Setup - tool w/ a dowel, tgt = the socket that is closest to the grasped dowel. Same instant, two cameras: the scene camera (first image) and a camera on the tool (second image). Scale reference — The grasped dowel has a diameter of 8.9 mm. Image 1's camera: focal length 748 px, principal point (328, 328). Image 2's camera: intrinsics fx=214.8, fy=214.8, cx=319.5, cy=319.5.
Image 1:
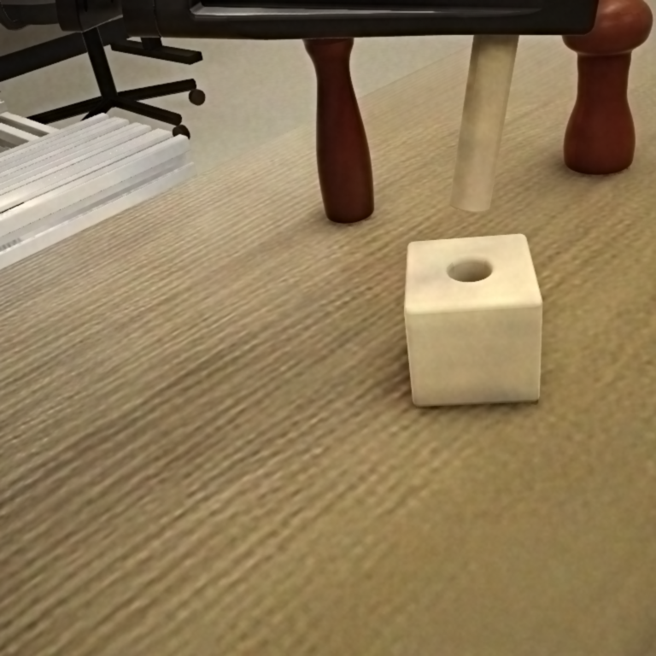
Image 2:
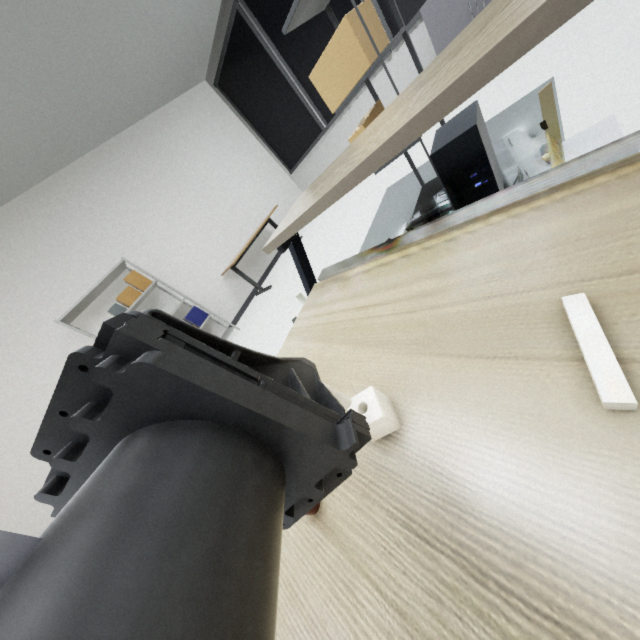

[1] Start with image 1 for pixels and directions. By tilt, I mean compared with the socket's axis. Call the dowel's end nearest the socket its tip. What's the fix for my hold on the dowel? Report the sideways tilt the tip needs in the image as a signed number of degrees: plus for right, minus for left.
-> 10°
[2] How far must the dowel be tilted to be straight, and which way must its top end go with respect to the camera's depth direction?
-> 10 degrees, top end toward the camera
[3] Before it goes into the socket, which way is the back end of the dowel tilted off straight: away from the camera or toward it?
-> The back end is tilted 10° away from the camera.
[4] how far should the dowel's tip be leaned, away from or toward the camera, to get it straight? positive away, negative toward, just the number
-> +10°
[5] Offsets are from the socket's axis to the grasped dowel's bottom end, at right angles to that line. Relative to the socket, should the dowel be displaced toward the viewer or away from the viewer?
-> Toward the viewer
